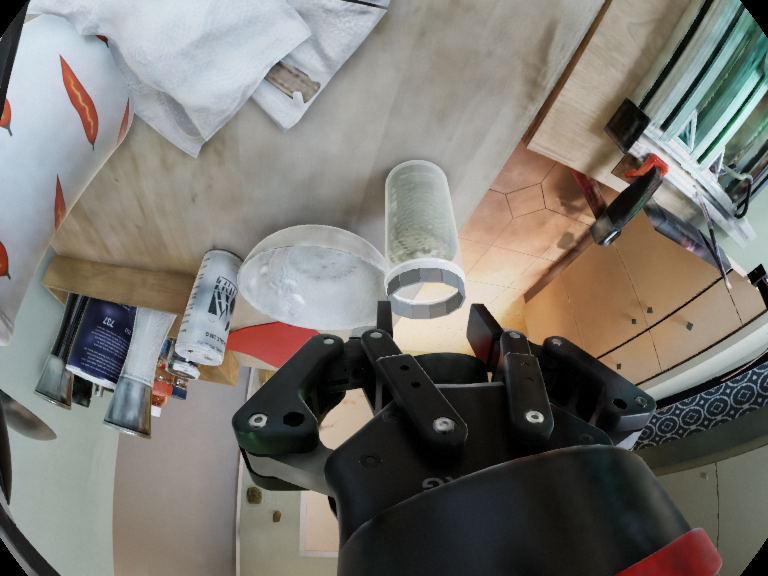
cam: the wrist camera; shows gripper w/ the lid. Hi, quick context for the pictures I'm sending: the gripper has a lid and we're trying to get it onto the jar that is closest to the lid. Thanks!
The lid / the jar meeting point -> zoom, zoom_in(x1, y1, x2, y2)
zoom_in(340, 230, 550, 440)
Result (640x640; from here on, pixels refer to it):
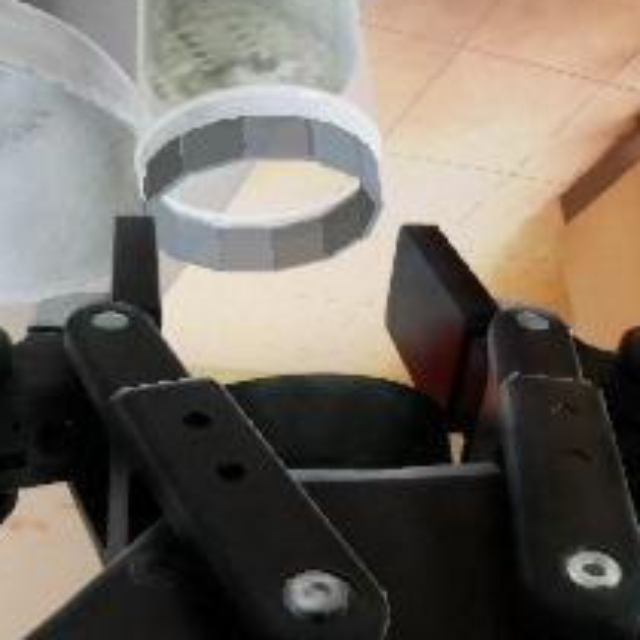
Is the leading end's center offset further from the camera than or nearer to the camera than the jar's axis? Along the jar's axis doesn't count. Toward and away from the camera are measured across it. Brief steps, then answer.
Leading end at x=290, y=444, jar at x=262, y=220
Gap along the axis ≈ 43.9 mm
Pushed straight on, it lands at x=274, y=206
Its miss has a component of 12.5 px nearer to the camera
Scale that way ≈ 2.71 px/mm
Offset = 12.5 / 2.71 = 4.6 mm
=> nearer
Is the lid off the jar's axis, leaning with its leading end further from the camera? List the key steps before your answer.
If it were straight, the lid would be seen about 74° from end-on
It's seen about 67° from end-on
Its back end leans 74 - 67 = 7° nearer to the camera, so its leading end points further from the camera
=> yes
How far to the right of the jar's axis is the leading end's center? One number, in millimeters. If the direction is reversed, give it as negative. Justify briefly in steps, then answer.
Leading end at x=290, y=444, jar at x=262, y=220
Gap along the axis ≈ 43.9 mm
Pushed straight on, it lands at x=274, y=206
Its miss has a component of 12.8 px to the right
Scale that way ≈ 5.51 px/mm
Offset = 12.8 / 5.51 = 2.3 mm
=> 2.3
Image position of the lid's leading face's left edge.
x=133, y=455
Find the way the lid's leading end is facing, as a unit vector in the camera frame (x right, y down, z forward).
[0.01, -0.77, 0.63]
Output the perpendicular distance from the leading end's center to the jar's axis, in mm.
5.2
